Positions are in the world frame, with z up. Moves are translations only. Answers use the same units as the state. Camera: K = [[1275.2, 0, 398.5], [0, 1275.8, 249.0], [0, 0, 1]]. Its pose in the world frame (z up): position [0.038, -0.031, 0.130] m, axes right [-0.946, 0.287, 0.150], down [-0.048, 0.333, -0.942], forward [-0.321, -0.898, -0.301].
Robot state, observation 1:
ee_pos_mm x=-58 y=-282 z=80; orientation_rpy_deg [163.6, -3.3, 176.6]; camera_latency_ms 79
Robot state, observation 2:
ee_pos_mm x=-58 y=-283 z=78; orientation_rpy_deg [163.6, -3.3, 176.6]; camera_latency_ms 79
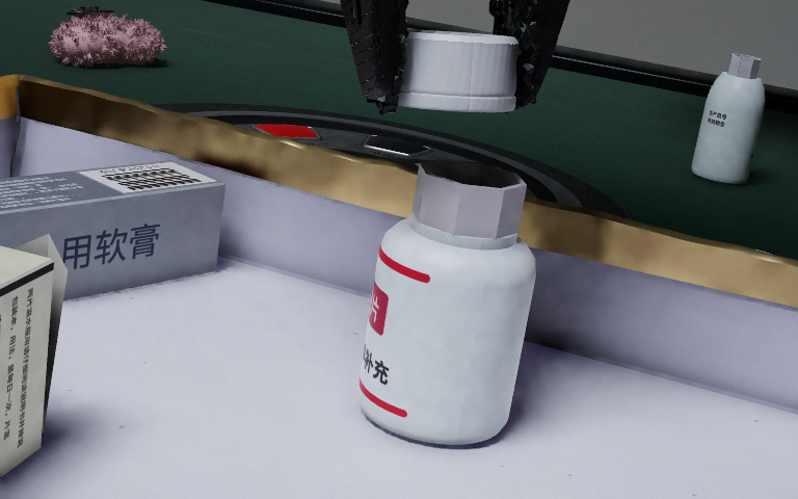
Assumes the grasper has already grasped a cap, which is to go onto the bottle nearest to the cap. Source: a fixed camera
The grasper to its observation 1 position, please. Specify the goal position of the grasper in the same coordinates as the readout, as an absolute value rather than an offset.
x=-58 y=-282 z=80

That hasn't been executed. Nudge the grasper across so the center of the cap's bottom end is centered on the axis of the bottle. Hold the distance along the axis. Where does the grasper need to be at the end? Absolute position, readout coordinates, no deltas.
x=-67 y=-284 z=78
